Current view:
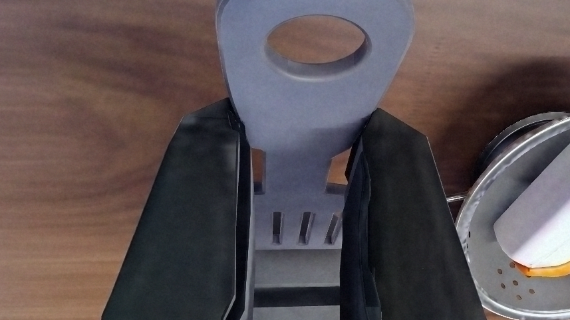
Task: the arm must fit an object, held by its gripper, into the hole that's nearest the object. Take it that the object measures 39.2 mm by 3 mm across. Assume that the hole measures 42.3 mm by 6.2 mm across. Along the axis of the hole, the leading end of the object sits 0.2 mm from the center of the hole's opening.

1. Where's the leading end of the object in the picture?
[288, 245]

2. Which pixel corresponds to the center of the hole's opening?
[275, 295]

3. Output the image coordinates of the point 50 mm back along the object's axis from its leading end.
[297, 167]

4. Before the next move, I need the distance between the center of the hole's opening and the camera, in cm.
14.3 cm

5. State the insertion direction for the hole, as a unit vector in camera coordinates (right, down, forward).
[-0.10, 0.42, 0.90]

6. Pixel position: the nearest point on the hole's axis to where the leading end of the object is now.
[275, 295]

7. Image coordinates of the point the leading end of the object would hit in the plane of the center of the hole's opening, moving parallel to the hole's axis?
[288, 245]

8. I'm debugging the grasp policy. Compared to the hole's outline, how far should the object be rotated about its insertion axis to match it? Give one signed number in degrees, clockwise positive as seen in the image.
-2°

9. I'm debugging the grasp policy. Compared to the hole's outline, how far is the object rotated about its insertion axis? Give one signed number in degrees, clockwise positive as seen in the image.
2°

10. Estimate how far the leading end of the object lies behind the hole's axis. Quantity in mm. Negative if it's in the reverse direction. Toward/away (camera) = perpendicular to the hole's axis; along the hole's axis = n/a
14.2

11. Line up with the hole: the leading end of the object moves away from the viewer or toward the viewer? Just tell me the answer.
Toward

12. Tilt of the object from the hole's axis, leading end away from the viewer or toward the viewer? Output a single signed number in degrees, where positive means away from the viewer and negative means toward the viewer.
2

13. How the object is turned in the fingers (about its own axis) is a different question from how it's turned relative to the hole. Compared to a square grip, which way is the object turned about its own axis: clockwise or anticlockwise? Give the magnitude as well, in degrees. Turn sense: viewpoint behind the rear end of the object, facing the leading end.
Anticlockwise, 1°

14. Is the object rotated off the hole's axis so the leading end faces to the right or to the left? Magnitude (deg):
0°

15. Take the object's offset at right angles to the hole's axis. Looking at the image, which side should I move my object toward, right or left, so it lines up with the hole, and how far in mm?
Left, 1.7 mm

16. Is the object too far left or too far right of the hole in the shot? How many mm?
Right, 1.7 mm
